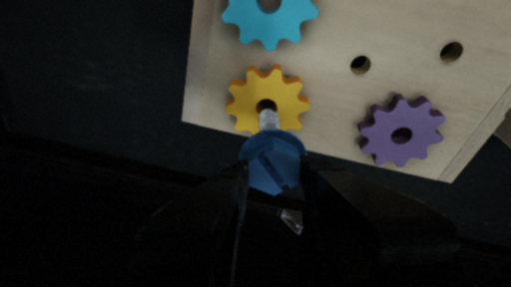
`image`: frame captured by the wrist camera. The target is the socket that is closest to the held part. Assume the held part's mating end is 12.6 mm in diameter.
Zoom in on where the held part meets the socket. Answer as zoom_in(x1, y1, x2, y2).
zoom_in(210, 90, 310, 190)
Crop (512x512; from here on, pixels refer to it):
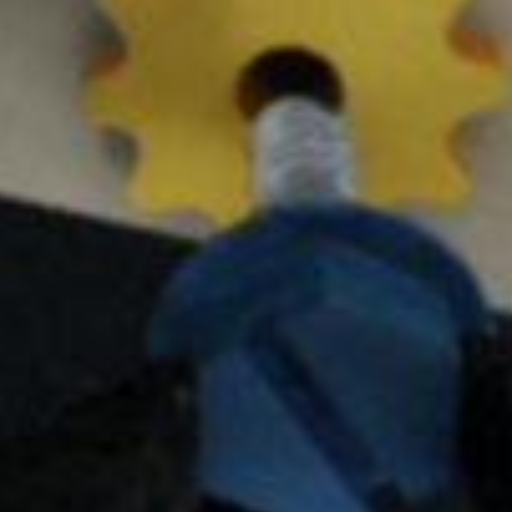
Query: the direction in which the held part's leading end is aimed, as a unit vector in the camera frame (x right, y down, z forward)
[-0.01, -0.53, 0.85]
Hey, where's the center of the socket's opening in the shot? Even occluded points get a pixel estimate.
(289, 95)
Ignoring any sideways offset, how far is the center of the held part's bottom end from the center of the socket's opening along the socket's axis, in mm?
4 mm
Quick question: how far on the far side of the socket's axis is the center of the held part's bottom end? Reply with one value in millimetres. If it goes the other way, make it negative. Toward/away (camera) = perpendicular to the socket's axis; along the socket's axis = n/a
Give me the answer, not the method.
4
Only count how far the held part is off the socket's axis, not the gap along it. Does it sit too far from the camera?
Yes.
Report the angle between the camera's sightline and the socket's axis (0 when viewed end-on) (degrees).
28 deg
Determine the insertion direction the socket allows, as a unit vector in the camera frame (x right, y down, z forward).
[0.07, -0.56, 0.82]
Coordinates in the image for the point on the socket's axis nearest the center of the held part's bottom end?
(288, 109)
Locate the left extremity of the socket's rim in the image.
(235, 91)
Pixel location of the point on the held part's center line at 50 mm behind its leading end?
(315, 371)
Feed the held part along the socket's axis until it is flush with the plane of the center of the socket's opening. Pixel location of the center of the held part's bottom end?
(293, 122)
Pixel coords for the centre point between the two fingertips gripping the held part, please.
(323, 375)
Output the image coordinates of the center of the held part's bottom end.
(291, 136)
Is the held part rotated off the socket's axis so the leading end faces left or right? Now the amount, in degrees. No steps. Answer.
Left, 5 deg
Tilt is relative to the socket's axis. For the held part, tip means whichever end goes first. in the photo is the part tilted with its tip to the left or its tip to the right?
left
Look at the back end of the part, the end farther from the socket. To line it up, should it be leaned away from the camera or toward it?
Away
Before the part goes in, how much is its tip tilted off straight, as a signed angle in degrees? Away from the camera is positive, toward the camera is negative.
+3°
